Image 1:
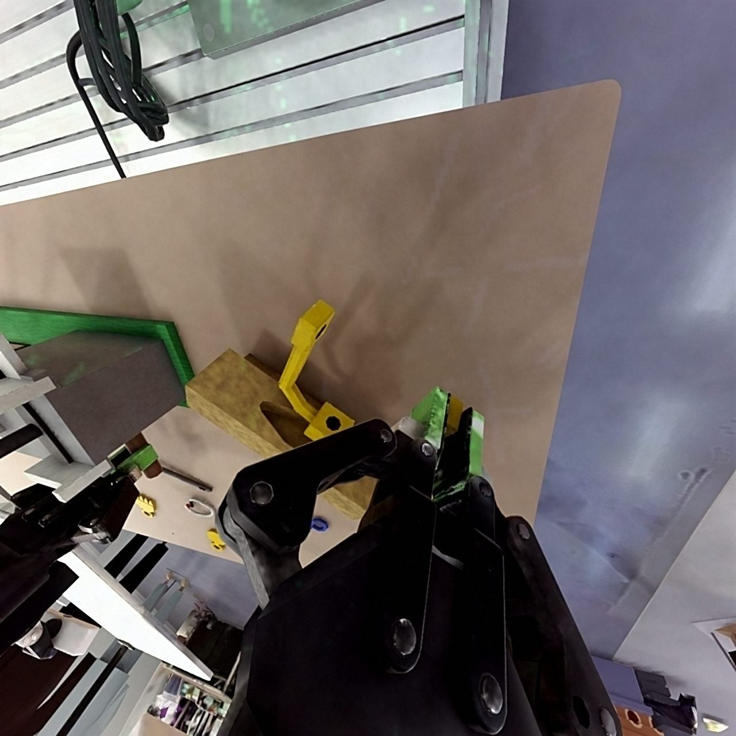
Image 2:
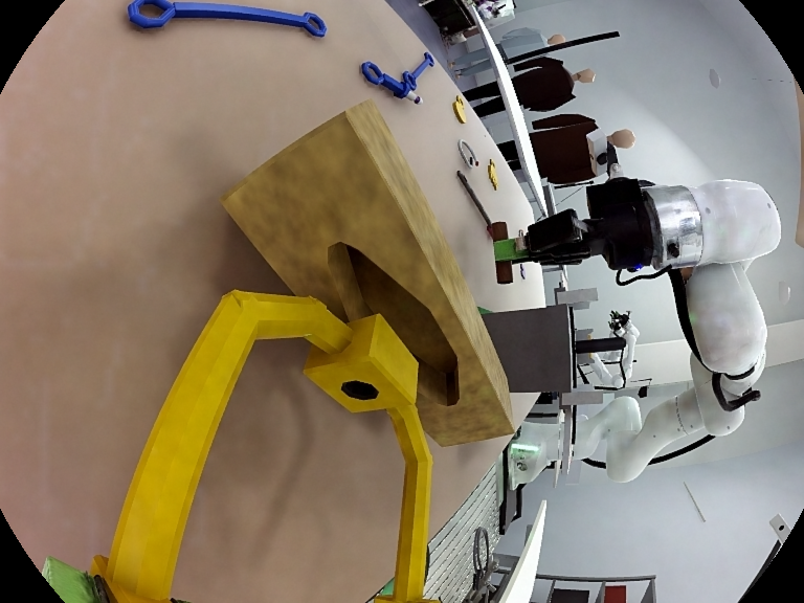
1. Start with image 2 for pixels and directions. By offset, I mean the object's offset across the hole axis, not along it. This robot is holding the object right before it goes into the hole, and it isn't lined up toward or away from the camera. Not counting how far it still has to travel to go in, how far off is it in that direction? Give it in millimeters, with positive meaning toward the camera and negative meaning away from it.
+1.1 mm
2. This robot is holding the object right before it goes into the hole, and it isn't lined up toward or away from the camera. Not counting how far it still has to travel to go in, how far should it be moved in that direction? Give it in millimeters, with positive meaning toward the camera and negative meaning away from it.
-1.1 mm
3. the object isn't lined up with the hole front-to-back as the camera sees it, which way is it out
forward, toward the camera
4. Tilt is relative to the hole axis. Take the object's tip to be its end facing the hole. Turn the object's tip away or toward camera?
away
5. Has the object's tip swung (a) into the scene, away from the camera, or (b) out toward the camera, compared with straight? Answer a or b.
b
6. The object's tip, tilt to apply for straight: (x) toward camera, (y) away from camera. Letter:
y
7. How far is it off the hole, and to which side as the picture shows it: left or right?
12.5 mm to the left
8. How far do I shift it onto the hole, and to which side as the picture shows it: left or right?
12.5 mm to the right
